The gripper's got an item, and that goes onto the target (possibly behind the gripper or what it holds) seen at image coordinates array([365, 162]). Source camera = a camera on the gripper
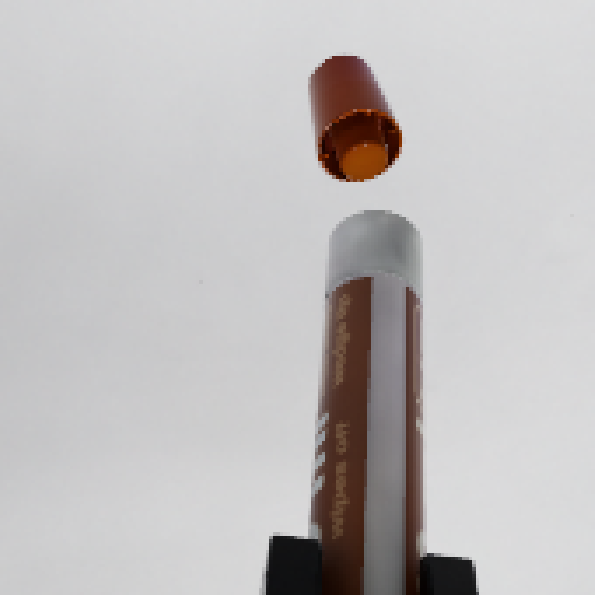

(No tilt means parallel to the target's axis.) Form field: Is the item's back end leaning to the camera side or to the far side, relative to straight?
The back end leans 4° to the camera side.
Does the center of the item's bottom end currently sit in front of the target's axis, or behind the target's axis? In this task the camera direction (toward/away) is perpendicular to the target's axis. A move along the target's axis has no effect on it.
In front
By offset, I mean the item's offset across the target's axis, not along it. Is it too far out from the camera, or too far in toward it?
Too far in toward the camera, 4.4 mm.
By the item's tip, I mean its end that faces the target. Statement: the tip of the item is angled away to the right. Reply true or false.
true
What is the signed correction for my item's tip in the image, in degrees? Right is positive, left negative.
-12°
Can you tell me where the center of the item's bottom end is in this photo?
(375, 246)
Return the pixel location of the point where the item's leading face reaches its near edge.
(364, 209)
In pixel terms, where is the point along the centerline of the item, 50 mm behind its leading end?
(369, 461)
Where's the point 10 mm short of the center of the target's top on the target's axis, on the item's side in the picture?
(374, 193)
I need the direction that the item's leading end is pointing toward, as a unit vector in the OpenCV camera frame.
[0.06, -0.77, 0.64]
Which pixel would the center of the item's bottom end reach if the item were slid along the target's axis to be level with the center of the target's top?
(346, 150)
